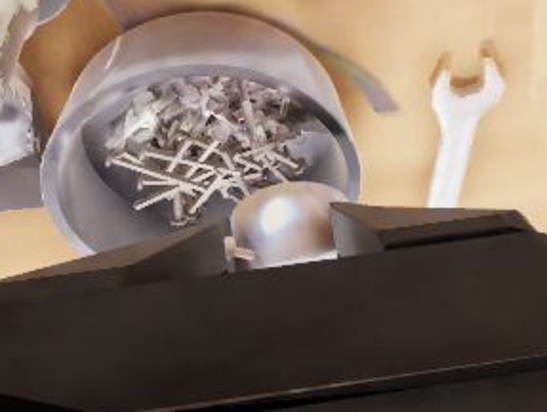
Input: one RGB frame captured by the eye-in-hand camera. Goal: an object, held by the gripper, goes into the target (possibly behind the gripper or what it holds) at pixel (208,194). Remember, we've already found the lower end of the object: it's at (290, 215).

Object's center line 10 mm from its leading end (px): (294, 251)
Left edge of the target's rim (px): (58, 201)
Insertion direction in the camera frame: [-0.13, -0.65, 0.75]
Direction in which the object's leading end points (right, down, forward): [-0.13, -0.79, 0.59]
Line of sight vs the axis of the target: 45°
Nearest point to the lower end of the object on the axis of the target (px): (208, 214)

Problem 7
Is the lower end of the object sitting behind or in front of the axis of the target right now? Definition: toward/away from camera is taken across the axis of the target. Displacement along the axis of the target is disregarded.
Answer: Behind

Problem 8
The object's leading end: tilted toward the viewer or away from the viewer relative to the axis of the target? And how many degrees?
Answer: 12° toward

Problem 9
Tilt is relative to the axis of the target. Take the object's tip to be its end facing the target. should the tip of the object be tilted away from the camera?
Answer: yes

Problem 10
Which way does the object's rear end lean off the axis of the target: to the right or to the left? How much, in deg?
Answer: 1° right

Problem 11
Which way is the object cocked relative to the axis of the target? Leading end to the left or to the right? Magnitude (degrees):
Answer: 1° left

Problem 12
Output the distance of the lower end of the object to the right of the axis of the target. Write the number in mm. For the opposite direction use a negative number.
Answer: 19.5

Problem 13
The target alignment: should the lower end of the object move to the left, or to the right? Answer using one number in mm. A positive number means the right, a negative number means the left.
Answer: -19.5
